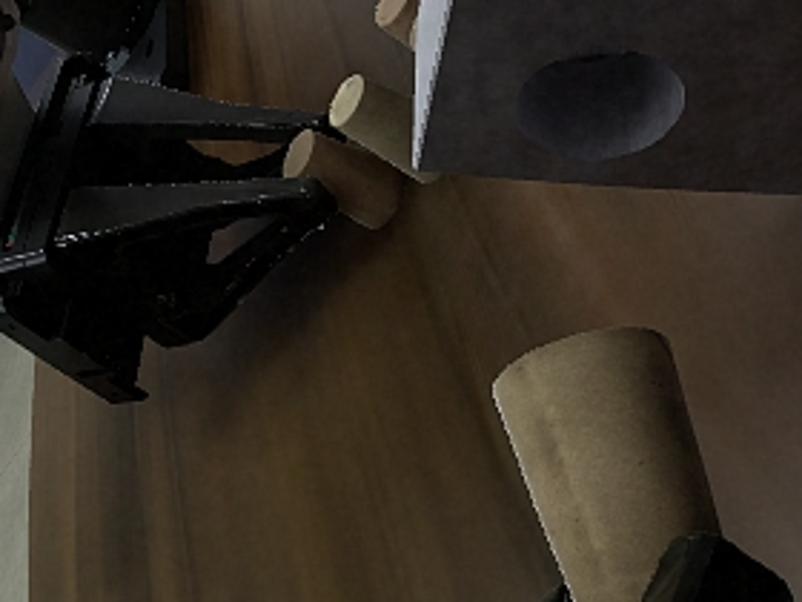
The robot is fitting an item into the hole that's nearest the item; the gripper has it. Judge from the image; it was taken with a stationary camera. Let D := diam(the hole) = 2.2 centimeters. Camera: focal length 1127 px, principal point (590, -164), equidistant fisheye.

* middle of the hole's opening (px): (599, 107)
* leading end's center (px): (581, 368)
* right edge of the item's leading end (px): (669, 343)
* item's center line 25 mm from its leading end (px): (646, 565)
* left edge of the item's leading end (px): (492, 392)
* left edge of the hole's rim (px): (514, 116)
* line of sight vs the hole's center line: 50°
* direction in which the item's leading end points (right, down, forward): [-0.28, -0.62, 0.73]
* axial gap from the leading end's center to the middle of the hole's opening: 34 mm
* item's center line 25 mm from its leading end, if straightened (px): (602, 569)
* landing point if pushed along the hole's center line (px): (559, 146)
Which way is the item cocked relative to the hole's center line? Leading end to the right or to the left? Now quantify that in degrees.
left, 11°
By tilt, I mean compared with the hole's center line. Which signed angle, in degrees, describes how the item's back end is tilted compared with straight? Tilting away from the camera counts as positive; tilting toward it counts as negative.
+5°
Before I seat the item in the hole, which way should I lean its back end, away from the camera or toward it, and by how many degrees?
Toward the camera, by 5 degrees.
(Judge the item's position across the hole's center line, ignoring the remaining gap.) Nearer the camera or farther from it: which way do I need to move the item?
Nearer the camera.
